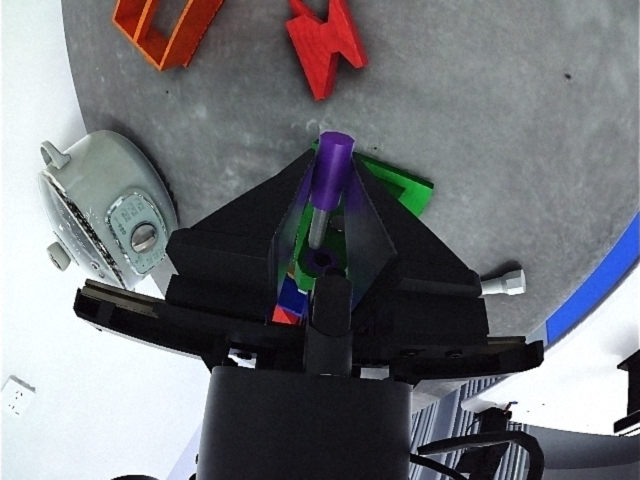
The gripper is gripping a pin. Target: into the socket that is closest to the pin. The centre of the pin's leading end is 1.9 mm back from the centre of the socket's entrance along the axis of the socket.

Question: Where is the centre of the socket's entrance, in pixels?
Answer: [322, 260]

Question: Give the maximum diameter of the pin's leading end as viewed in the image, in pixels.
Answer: 12 px

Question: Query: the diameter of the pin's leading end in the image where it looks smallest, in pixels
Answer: 8 px

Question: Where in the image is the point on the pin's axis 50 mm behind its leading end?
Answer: [332, 164]

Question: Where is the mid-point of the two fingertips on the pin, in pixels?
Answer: [332, 155]

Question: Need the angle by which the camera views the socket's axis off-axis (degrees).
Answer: 40.4 deg

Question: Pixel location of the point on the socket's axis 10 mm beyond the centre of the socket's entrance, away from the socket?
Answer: [325, 247]

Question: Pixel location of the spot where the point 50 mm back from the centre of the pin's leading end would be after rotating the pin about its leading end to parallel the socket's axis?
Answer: [331, 168]

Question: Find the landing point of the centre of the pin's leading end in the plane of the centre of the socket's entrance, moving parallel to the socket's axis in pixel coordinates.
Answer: [314, 248]

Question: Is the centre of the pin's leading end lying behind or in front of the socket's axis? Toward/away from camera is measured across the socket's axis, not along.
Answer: Behind

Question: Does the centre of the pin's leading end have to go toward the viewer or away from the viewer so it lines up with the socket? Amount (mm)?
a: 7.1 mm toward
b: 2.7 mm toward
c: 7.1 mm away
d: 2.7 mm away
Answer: a

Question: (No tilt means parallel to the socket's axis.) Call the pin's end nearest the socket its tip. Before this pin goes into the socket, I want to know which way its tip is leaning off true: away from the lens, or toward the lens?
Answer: Toward the lens

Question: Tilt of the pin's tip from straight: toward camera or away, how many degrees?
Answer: Toward, 4.6°
